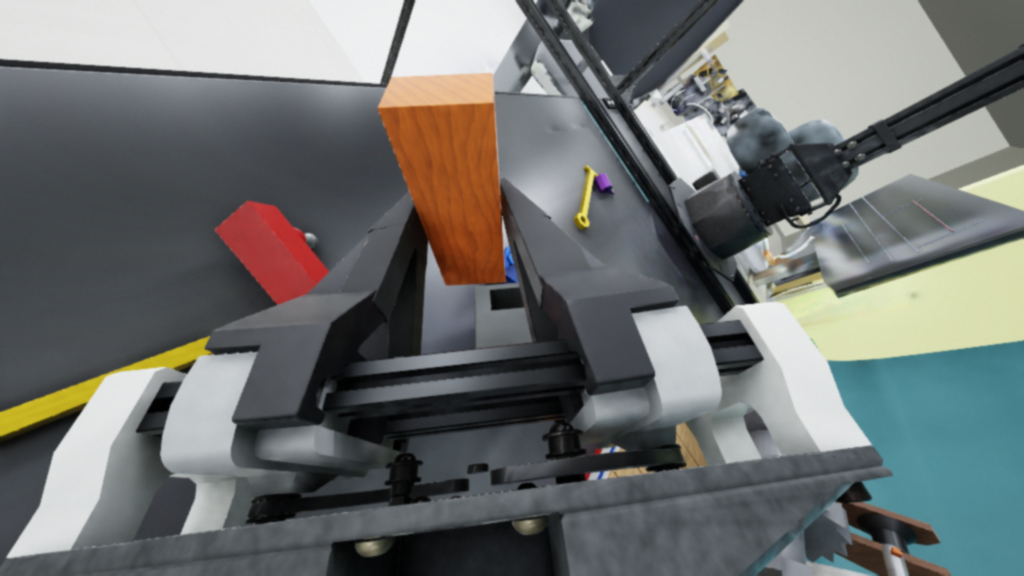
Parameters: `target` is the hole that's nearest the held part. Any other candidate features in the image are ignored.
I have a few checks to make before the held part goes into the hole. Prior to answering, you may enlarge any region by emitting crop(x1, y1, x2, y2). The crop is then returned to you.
crop(270, 0, 730, 460)
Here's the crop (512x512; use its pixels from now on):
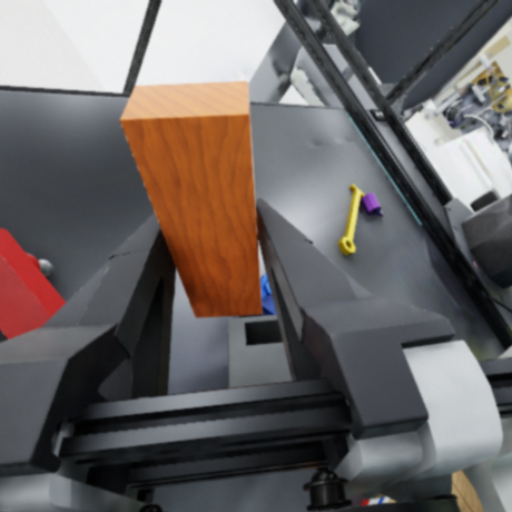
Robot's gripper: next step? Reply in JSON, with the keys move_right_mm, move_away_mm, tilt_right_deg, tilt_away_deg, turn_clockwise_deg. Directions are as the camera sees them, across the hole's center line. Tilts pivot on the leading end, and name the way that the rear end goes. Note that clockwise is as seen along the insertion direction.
{"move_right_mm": 22.1, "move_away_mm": 16.2, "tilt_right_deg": 0, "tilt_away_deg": 9, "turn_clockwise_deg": -3}
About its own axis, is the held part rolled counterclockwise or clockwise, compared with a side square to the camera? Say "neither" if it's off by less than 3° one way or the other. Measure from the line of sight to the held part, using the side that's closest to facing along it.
Clockwise
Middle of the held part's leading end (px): [229, 308]
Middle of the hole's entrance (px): [274, 331]
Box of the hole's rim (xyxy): [244, 317, 307, 345]
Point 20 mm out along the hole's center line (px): [274, 306]
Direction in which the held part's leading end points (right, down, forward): [0.02, 0.57, 0.82]
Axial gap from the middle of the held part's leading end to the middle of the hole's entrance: 36.6 mm
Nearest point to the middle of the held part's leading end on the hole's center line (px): [273, 282]
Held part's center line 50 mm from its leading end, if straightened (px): [213, 206]
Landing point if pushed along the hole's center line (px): [237, 357]
